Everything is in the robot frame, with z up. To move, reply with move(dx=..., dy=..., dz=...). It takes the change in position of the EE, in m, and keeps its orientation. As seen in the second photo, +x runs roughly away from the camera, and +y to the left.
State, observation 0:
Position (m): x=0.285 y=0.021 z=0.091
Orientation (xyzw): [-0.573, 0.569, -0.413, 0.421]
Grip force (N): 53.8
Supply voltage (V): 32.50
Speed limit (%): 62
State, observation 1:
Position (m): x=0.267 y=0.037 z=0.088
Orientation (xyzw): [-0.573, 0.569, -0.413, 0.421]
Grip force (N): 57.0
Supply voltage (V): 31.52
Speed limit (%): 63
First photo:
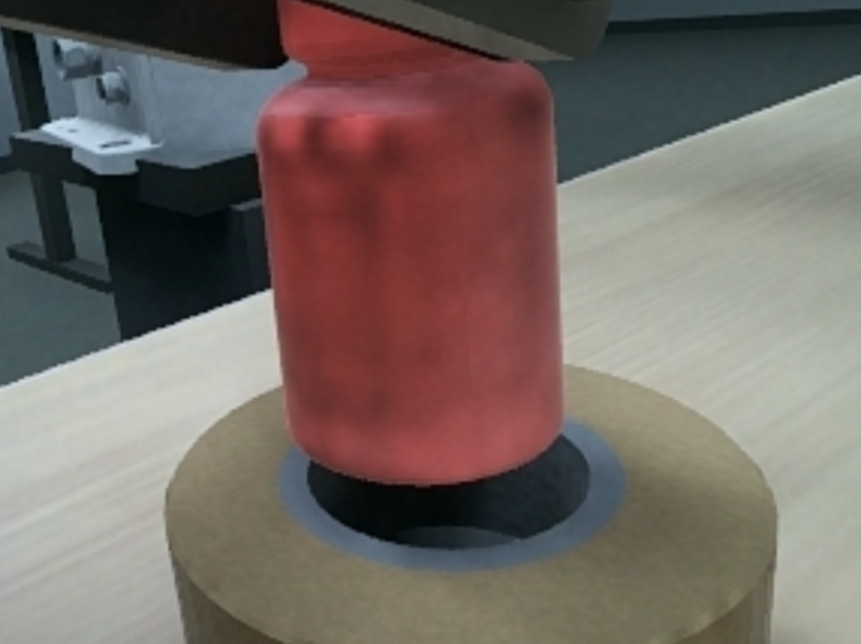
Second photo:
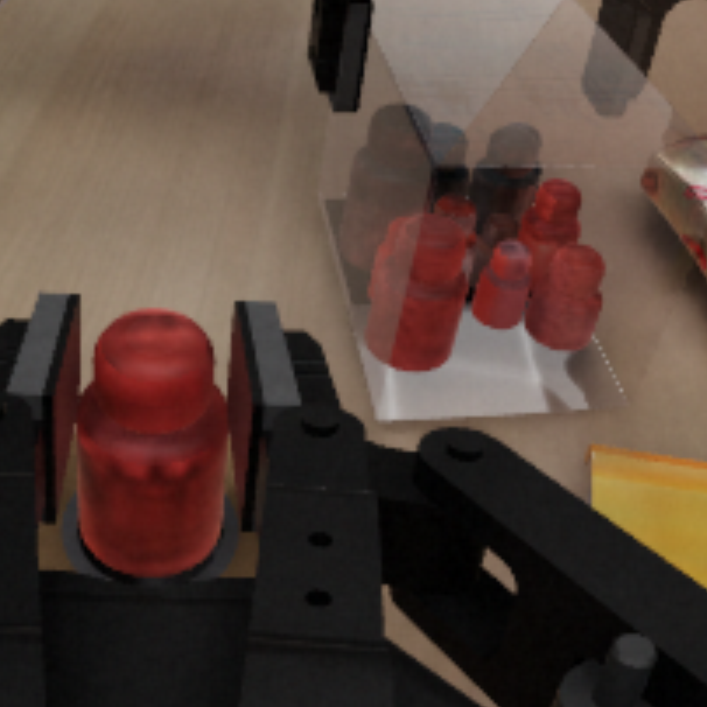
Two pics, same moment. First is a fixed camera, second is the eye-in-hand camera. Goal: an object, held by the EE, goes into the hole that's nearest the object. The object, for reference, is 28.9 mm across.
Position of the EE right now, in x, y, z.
x=0.267 y=0.037 z=0.088
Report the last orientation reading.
[-0.573, 0.569, -0.413, 0.421]
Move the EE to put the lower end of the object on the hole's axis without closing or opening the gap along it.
move(dx=0.004, dy=0.000, dz=0.000)
